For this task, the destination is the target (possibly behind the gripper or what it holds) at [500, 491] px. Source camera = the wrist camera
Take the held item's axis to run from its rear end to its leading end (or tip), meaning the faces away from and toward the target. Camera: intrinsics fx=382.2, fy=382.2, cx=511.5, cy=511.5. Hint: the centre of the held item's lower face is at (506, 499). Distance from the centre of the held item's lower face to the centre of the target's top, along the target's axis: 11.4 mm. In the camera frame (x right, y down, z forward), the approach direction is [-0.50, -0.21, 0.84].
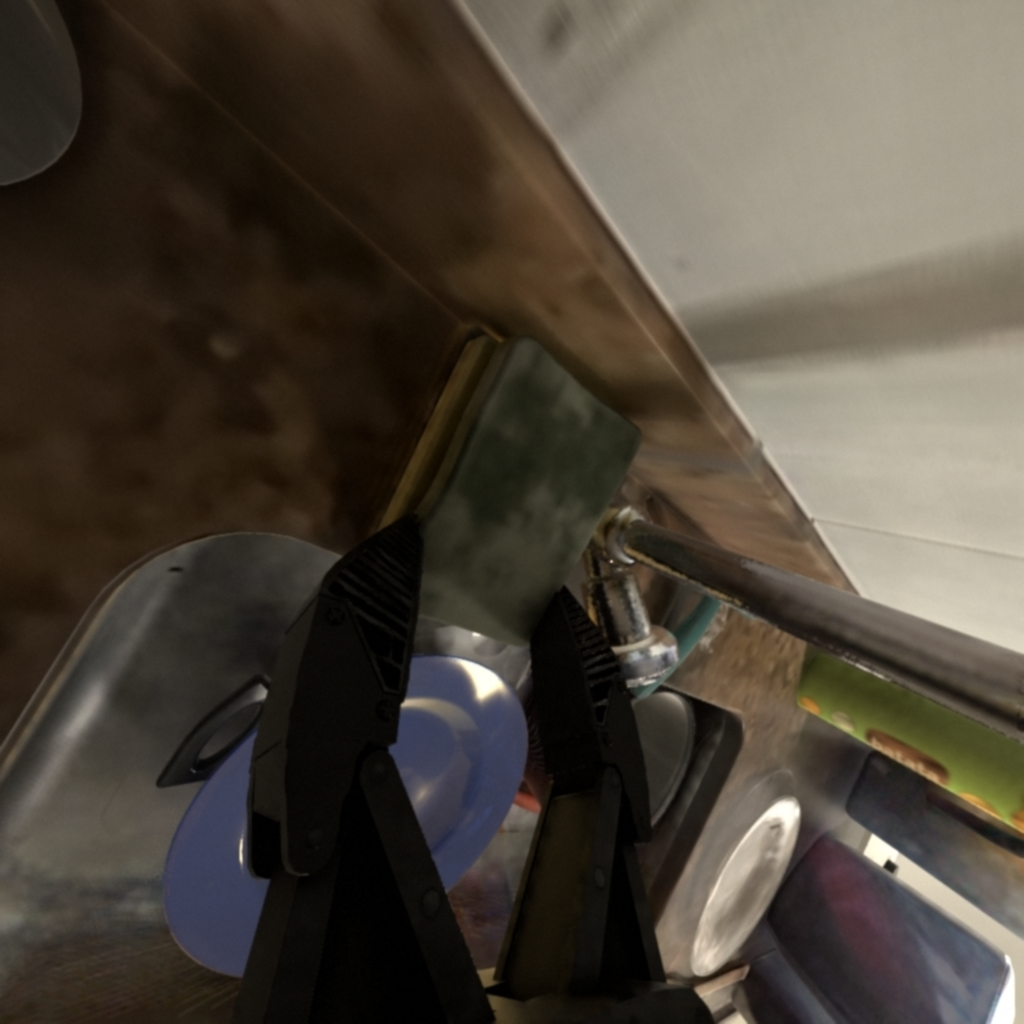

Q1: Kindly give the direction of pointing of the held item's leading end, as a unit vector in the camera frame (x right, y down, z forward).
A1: [-0.43, -0.29, 0.86]

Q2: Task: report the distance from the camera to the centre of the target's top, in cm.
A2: 17.4 cm

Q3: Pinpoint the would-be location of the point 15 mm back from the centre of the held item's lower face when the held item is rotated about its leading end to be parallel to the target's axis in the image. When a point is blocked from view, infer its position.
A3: (525, 506)

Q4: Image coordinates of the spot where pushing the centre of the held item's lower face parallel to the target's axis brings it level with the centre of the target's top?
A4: (493, 495)

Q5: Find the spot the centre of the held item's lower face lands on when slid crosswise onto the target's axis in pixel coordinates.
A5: (513, 495)

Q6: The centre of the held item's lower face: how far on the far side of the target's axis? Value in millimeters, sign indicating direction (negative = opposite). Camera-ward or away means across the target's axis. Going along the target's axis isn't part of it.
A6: -2.7

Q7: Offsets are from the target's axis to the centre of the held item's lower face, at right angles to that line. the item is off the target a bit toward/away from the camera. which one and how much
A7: toward, 2.7 mm

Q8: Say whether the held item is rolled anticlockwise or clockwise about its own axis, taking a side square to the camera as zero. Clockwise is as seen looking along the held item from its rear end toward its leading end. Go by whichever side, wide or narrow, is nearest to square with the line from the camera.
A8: anticlockwise

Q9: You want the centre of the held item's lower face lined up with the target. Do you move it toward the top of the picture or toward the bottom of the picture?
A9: up

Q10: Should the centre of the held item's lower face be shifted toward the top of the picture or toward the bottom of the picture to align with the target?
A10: up

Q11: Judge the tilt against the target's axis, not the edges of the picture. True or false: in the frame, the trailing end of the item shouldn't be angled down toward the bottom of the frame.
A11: True

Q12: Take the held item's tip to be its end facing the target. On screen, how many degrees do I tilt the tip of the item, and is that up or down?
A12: 5.9°, down

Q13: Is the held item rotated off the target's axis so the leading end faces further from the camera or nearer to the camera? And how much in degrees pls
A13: further, 2.9°
